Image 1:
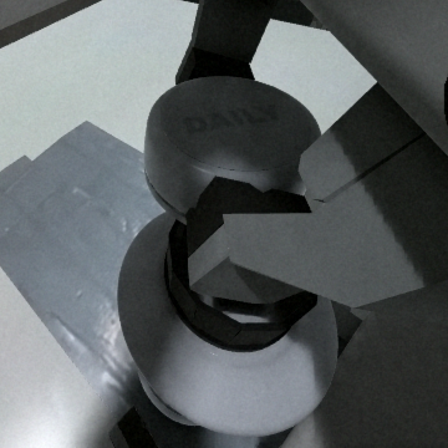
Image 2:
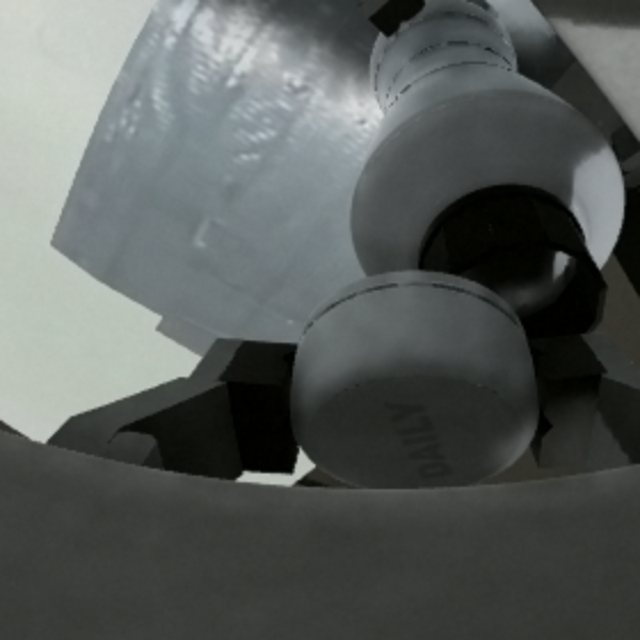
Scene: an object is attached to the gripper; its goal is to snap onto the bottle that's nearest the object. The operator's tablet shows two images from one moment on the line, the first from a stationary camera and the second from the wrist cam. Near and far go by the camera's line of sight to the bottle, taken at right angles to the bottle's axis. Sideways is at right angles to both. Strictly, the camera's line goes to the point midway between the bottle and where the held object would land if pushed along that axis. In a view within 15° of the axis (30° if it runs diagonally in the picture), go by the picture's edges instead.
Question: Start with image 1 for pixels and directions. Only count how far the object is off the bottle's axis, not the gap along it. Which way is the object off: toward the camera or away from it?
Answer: Away from the camera, 16.6 mm.
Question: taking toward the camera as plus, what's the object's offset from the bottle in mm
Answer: -16.6 mm
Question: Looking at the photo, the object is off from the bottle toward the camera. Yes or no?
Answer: No
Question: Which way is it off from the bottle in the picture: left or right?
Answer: Left
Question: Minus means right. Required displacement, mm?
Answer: -11.5 mm
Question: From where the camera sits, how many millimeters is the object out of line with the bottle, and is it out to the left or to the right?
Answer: 11.5 mm, to the left
